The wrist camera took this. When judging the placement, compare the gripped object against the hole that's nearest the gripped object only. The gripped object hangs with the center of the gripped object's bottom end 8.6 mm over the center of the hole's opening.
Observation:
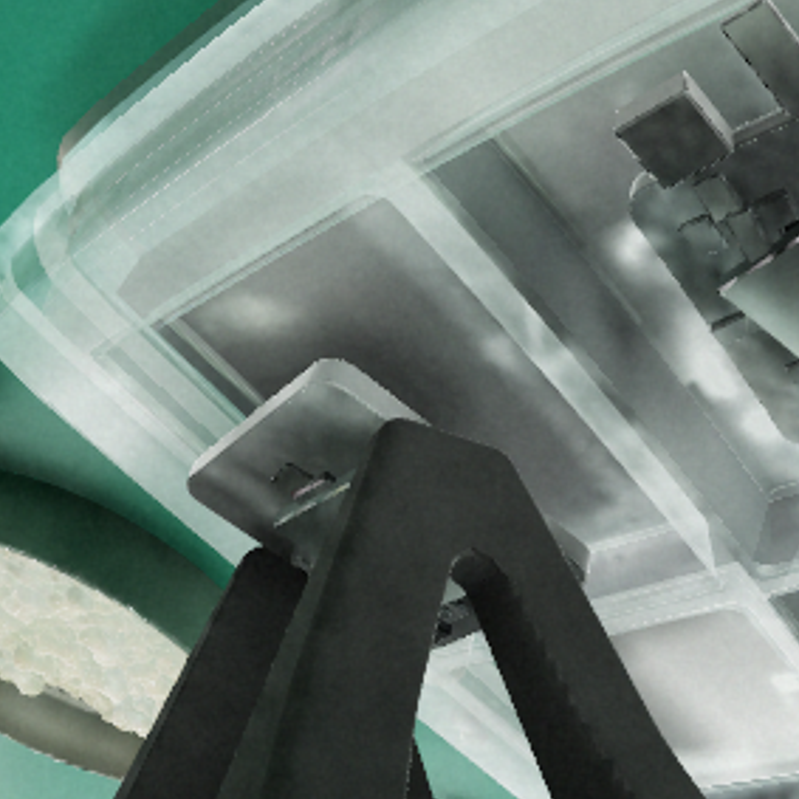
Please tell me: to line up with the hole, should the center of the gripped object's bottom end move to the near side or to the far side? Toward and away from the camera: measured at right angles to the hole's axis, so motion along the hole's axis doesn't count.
Far side
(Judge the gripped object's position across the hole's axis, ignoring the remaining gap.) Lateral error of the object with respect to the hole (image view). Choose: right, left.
Left
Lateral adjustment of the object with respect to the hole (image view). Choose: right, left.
Right
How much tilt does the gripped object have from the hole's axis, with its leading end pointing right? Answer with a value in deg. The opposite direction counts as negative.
-2
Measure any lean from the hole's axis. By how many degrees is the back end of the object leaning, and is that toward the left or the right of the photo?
2°, toward the right.
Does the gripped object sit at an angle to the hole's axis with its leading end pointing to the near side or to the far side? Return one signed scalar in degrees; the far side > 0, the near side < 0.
0
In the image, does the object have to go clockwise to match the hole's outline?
Yes.
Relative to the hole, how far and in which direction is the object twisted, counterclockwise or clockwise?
It's twisted 10° counterclockwise.
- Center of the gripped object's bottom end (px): [389, 510]
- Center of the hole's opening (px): [412, 468]
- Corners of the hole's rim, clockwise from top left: [104, 351], [379, 187], [713, 585], [431, 648]
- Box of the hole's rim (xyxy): [104, 187, 713, 648]
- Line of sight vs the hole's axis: 51 degrees
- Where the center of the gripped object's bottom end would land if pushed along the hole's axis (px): [410, 453]
